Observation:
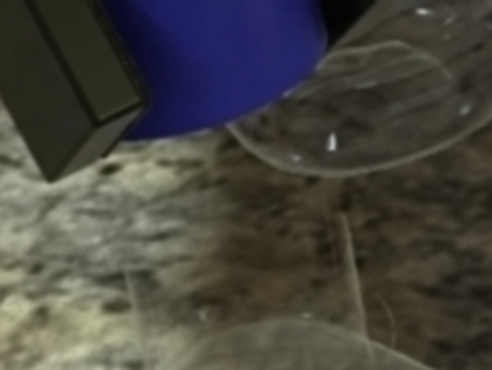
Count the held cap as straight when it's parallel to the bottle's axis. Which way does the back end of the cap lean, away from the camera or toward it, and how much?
Away from the camera, 7 degrees.

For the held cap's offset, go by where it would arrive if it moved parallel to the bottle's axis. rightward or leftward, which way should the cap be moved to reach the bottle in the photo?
rightward

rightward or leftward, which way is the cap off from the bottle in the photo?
leftward

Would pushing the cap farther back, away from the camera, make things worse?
Yes

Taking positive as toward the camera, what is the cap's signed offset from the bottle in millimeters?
-3.8 mm

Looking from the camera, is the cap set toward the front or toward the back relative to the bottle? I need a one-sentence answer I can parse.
It is set toward the back.

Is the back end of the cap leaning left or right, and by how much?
Left, 3°

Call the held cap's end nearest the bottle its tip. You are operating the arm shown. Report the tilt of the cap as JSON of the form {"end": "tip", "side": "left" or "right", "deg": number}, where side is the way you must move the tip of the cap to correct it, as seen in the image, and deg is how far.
{"end": "tip", "side": "left", "deg": 3}

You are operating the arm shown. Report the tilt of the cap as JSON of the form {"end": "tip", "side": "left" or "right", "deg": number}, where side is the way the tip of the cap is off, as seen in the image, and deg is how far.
{"end": "tip", "side": "right", "deg": 3}
